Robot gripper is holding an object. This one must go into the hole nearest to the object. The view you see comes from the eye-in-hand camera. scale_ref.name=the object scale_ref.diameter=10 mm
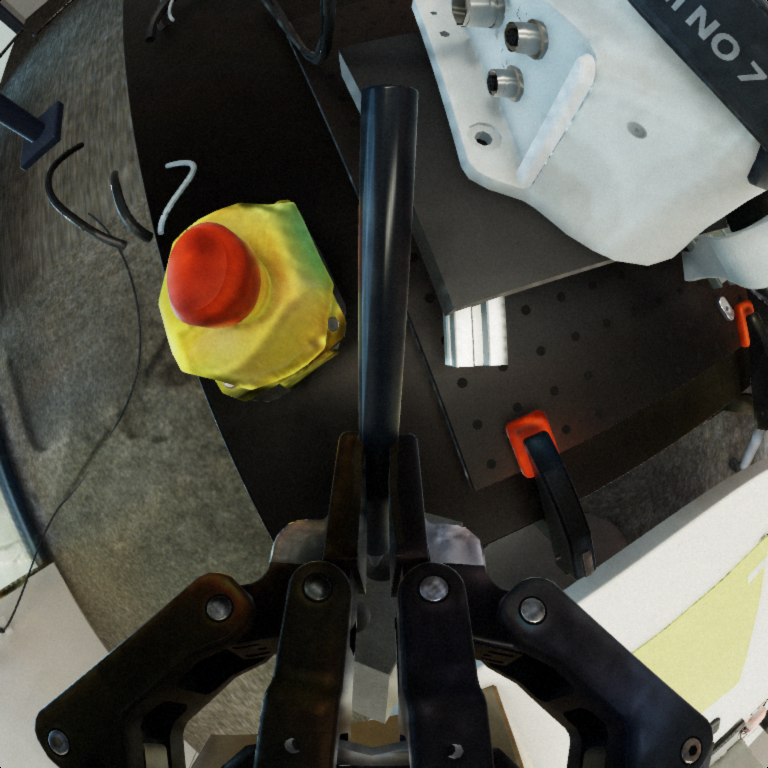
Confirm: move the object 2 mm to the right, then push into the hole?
No. Tilt the object's rear end 12 degrees further from the camera, pivoting on its leading end. Then make that move, and slide it straight in.

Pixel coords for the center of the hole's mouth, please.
(381,566)

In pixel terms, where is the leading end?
(375,564)

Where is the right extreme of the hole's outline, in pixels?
(401,566)

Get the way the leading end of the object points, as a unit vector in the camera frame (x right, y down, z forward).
[-0.03, 0.84, 0.55]

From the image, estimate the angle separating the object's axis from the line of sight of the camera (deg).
29 degrees

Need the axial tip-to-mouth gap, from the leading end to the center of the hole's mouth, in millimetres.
3 mm

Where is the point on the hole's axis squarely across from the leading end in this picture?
(381,561)

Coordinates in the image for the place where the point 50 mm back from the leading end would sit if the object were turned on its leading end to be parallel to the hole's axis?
(376,454)

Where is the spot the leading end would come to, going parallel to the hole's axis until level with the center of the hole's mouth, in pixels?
(375,569)

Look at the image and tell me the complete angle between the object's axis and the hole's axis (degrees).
12 degrees
